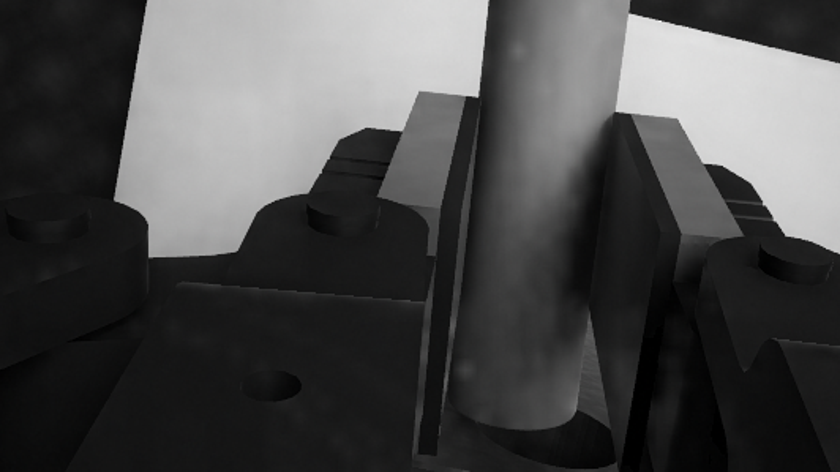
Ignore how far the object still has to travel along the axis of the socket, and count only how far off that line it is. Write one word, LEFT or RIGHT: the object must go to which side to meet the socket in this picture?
RIGHT
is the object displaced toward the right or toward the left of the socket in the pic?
toward the left
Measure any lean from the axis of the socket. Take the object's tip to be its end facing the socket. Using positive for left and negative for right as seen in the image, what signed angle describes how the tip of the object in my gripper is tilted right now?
-6°
